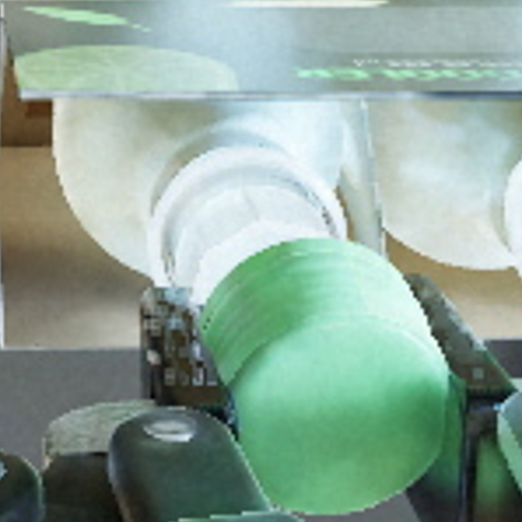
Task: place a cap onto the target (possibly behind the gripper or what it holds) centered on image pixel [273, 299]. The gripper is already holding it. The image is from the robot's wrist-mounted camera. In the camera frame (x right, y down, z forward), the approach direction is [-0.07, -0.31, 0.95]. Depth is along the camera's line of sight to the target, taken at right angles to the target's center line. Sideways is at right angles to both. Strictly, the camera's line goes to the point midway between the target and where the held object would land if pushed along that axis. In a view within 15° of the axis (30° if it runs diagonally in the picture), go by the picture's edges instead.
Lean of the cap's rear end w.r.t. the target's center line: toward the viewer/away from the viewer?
Away
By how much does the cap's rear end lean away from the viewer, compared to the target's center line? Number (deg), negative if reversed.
5.8
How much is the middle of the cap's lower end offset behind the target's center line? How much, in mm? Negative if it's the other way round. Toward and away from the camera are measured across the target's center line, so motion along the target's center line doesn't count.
3
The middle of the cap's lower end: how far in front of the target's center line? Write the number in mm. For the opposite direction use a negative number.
-3
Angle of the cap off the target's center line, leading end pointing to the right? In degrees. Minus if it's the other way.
3.0
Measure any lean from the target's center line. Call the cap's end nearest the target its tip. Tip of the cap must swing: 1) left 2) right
1
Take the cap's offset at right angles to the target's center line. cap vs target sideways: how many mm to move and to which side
2 mm, left
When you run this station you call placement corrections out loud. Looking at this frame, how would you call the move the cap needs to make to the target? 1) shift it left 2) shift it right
1
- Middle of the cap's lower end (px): (306, 337)
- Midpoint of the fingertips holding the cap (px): (283, 354)
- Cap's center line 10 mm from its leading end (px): (323, 383)
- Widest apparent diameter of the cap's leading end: 225 px
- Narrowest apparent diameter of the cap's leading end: 190 px
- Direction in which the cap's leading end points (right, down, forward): [-0.07, -0.41, 0.91]
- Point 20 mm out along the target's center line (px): (306, 371)
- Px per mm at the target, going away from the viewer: 7.7
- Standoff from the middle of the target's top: 6 mm
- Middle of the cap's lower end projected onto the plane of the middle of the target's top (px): (295, 316)
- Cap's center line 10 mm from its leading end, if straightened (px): (324, 374)
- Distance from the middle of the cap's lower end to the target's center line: 4 mm
